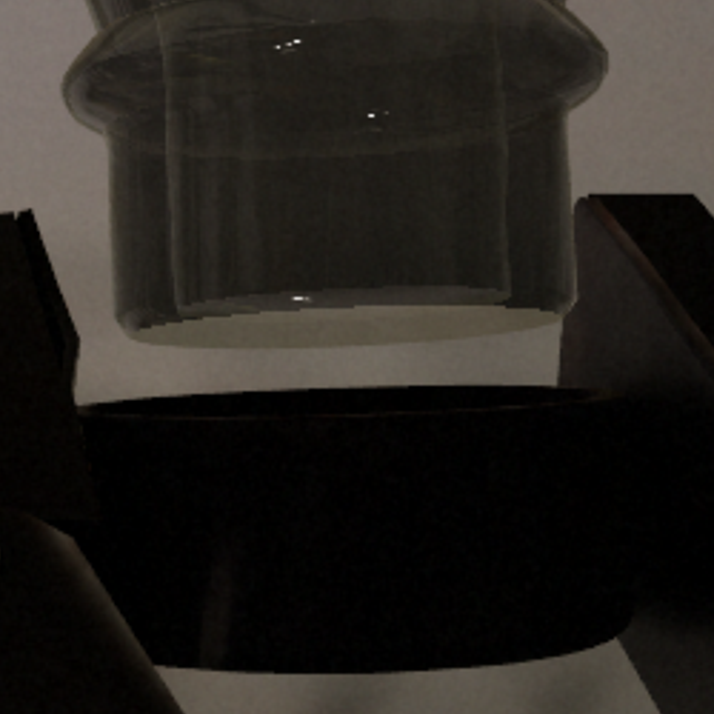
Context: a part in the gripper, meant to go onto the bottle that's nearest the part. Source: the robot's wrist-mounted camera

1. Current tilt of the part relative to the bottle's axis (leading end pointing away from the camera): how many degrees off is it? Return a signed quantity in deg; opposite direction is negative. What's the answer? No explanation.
-7
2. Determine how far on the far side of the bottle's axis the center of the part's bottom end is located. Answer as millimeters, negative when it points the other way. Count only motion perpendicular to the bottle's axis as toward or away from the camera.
0.7
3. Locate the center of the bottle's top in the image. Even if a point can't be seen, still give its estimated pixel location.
[340, 331]
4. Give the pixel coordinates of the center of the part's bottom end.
[341, 400]
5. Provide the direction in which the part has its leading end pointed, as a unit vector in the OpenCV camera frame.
[-0.04, -1.00, 0.01]
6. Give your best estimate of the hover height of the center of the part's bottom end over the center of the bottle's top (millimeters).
3.6
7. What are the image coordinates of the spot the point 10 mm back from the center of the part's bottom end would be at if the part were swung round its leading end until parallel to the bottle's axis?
[348, 587]
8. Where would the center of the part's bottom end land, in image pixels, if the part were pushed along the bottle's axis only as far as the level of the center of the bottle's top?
[339, 332]
